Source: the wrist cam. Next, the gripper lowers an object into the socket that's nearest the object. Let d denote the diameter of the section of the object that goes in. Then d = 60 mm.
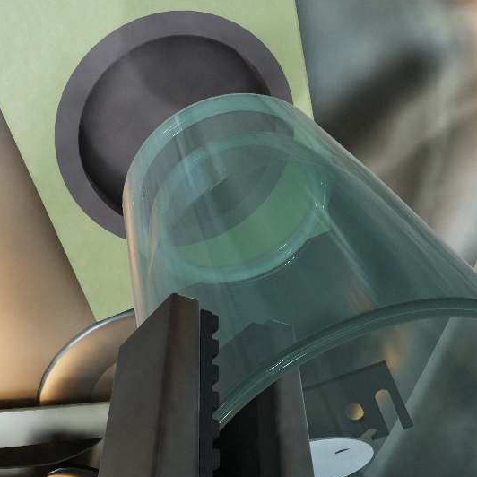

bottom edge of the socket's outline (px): (190, 227)
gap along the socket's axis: 34 mm
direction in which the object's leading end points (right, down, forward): [-0.33, -0.61, 0.72]
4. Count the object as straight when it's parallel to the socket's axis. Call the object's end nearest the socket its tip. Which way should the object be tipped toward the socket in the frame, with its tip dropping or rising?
dropping
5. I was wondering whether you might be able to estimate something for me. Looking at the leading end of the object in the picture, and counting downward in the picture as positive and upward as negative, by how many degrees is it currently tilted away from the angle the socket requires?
-6°
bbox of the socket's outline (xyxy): [78, 34, 275, 229]
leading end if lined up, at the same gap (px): (217, 184)
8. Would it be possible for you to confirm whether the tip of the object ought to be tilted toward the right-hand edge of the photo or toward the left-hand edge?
It ought to be tilted toward the left-hand edge.
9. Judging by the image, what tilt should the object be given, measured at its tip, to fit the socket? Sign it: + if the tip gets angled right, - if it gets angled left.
-3°
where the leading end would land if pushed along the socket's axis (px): (193, 145)
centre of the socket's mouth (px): (182, 138)
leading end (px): (230, 191)
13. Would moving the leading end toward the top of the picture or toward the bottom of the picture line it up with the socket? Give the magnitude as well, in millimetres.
3 mm up
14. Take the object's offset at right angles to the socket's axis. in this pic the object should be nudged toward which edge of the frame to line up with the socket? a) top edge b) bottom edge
a
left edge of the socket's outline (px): (79, 154)
